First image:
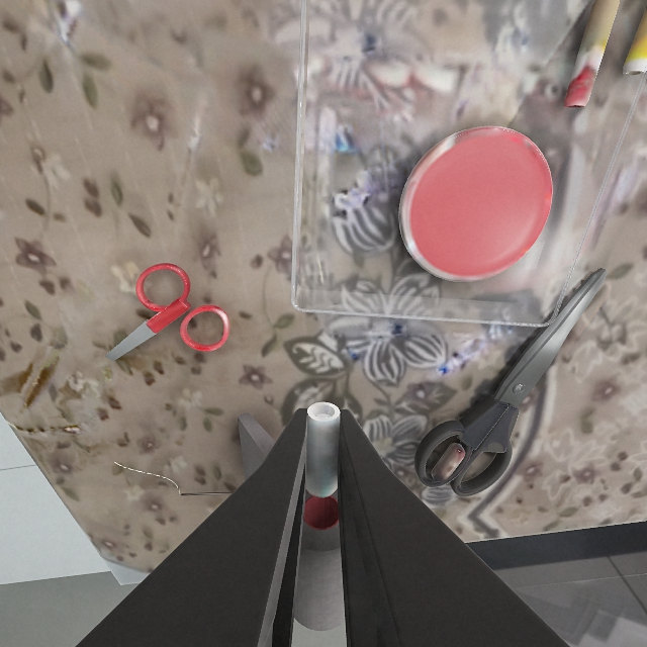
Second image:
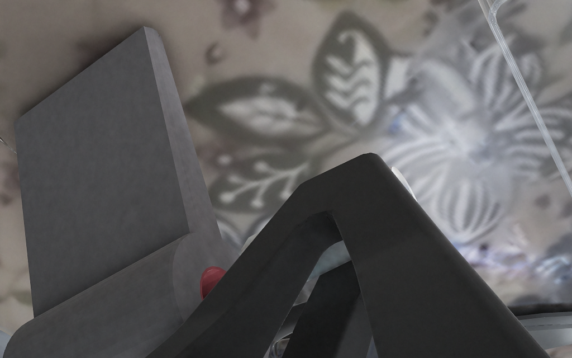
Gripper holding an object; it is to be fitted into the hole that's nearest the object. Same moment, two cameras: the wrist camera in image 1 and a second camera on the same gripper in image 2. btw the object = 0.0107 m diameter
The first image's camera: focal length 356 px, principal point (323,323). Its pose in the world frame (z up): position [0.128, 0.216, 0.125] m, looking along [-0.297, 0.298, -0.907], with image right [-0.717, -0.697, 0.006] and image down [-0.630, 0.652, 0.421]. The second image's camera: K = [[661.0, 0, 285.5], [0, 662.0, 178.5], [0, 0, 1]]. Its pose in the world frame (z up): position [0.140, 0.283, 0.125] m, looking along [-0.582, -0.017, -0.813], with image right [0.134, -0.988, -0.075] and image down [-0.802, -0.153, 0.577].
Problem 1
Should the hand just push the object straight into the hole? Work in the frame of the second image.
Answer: No. Swing the object's back end 3° toward the camera, pivoting on its leading end. Move the object 2.4 mm down in the image and 3.1 mm toward the camera. Then slide it straight in.
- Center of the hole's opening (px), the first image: (321,511)
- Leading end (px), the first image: (321,486)
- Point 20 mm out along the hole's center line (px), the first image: (322,463)
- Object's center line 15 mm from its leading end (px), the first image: (322,448)
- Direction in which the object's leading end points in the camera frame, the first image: [-0.03, 0.93, 0.37]
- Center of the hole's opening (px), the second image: (225,301)
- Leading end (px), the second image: (257,269)
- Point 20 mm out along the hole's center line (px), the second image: (325,253)
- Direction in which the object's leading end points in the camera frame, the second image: [-0.82, 0.46, 0.34]
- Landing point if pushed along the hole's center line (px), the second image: (227,284)
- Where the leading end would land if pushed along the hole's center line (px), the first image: (321,500)

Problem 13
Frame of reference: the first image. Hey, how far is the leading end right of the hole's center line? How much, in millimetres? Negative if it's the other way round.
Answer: -0.2

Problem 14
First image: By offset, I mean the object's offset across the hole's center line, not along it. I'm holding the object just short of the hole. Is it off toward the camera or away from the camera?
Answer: It's off away from the camera.

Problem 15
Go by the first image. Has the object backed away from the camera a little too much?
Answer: Yes
